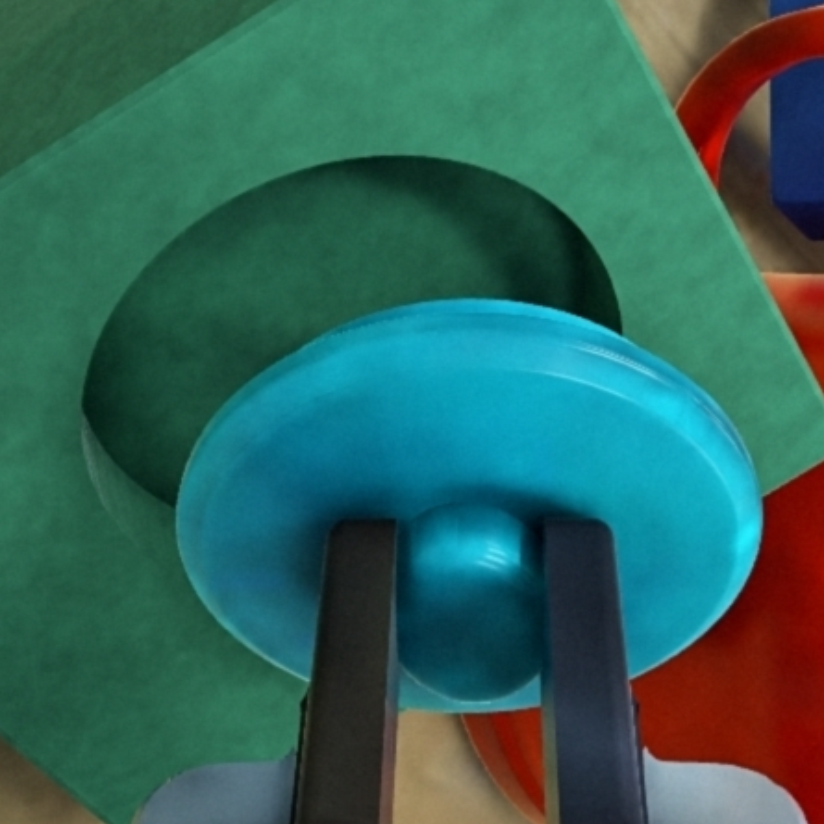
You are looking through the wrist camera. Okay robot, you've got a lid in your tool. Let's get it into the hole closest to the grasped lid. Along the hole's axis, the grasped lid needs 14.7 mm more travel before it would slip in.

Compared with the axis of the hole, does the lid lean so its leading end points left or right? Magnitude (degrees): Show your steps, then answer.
Leading end at [466, 466]
20 mm back along its center line: [467, 626]
If it were straight, that would be at [523, 598]
The difference has a component of 61.4 px left
At about 10.78 px/mm, that's 61.4 / 10.78 = 5.7 mm
Its tail end leans asin(5.7 / 20) = 17° that way, so its leading end points right
=> Right, 17°

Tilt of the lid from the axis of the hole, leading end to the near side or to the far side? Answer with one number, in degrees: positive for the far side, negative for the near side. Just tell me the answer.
-4

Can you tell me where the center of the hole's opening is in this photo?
[361, 398]

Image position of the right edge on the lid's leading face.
[700, 425]

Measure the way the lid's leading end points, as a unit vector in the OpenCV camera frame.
[0.00, -0.67, 0.75]

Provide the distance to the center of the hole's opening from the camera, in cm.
18.3 cm

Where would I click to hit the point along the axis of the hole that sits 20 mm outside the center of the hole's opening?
[404, 515]

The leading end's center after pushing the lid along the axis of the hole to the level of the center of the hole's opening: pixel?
[431, 384]

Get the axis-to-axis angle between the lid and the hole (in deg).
17°
